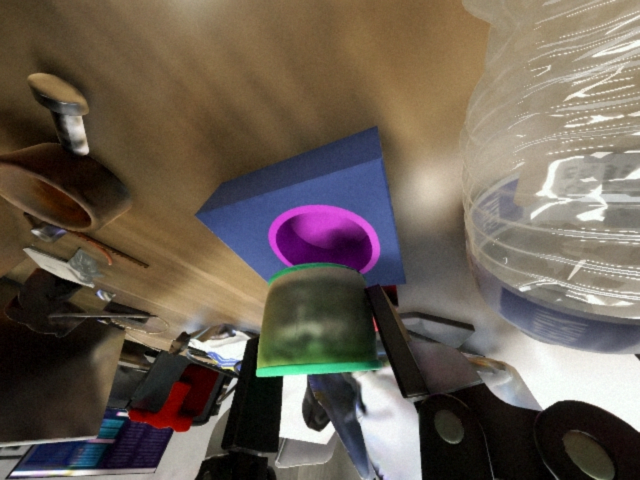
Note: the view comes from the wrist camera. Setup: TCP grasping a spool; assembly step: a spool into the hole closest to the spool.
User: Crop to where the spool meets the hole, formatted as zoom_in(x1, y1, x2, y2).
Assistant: zoom_in(190, 190, 430, 430)
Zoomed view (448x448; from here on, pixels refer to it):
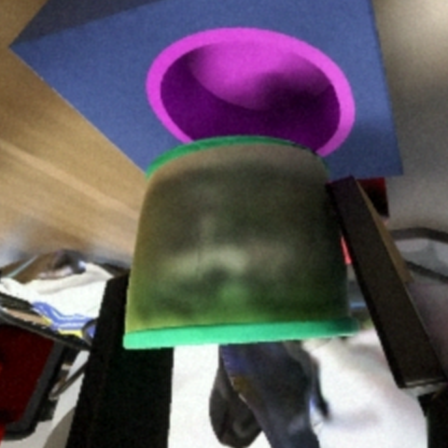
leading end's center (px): (239, 180)
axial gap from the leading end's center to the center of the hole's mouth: 16.0 mm
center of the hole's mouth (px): (249, 112)
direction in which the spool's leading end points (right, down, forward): [-0.04, -0.81, 0.59]
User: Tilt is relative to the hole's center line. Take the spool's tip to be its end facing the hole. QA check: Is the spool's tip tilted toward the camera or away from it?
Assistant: The tip is tilted 4.7° toward the camera.
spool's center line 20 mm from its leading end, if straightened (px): (226, 257)
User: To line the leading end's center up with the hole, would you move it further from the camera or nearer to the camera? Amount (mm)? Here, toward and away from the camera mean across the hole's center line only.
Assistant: 9.2 mm nearer
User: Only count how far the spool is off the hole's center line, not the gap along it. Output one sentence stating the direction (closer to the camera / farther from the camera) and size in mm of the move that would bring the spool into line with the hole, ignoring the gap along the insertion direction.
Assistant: Move it 9.2 mm closer to the camera.
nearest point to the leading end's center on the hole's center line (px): (241, 162)
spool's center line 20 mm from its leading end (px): (242, 260)
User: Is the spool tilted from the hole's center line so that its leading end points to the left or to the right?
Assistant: left
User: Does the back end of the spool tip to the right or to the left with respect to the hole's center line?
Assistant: right
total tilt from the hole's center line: 11.5°
